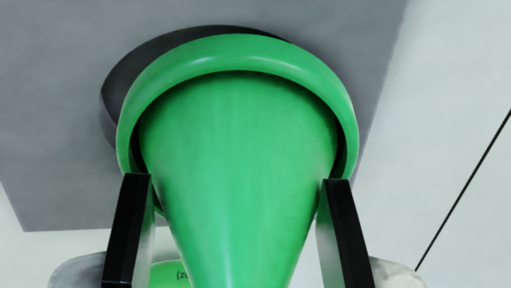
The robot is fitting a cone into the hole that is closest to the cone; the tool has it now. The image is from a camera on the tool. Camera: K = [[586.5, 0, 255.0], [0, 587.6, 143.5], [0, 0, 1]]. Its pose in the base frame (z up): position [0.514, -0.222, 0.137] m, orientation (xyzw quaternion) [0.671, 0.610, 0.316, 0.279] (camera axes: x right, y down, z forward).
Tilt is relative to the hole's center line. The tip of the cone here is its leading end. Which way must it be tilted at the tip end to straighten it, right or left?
left
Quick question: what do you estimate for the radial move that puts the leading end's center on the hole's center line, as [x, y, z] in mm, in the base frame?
[-0.2, -6.2, 0.0]
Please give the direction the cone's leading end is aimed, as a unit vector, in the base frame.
[0.17, 0.04, -0.98]
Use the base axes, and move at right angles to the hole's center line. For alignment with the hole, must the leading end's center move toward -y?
yes
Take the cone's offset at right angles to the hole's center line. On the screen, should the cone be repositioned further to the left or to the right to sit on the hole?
It should be repositioned further to the left.
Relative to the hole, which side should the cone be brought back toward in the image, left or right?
Left
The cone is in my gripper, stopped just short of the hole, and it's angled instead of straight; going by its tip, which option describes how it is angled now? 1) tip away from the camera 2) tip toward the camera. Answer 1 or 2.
1
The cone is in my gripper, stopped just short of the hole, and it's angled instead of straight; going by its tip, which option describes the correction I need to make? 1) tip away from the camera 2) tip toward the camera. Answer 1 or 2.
2
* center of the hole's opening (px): (216, 117)
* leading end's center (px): (238, 136)
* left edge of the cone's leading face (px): (121, 140)
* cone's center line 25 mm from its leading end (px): (238, 195)
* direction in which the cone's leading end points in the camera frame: [-0.03, -0.64, 0.76]
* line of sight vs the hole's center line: 47°
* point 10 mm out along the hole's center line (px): (217, 142)
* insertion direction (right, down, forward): [-0.08, -0.76, 0.64]
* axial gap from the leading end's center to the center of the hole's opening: 8.2 mm
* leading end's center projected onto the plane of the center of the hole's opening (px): (236, 116)
